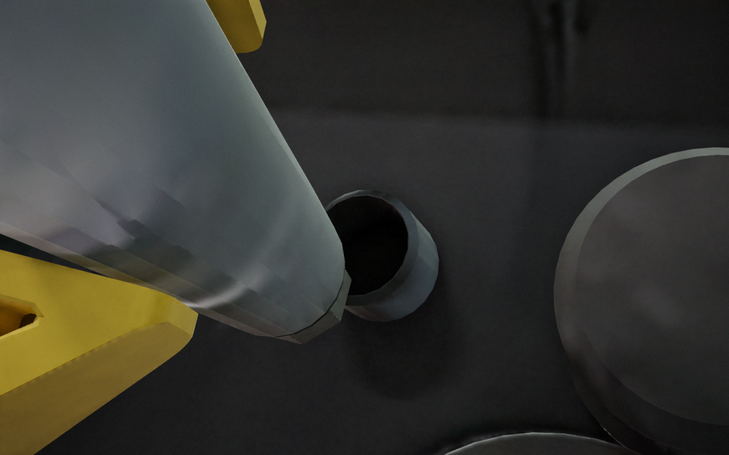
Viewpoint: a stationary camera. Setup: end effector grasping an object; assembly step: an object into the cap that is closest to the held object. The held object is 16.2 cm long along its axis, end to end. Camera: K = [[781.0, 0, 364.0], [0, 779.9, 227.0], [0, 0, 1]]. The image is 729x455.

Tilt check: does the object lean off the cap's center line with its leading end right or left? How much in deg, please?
13.4° left
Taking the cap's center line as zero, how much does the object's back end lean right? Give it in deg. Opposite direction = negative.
13.4
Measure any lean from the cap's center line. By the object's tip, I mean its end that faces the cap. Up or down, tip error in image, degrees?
Up 3.2°
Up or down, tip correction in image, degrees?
Down 3.2°
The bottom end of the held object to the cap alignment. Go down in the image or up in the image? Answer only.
up
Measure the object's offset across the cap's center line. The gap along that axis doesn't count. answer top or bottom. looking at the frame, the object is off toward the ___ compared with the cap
bottom
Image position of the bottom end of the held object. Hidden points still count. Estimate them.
(296, 288)
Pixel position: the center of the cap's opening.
(358, 244)
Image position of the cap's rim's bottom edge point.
(357, 295)
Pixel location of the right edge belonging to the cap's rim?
(408, 239)
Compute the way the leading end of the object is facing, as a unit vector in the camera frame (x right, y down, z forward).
[0.11, 0.27, 0.96]
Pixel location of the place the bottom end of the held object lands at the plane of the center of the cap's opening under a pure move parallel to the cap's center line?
(334, 311)
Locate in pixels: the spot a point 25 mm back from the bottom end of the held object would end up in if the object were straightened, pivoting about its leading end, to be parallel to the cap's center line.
(230, 250)
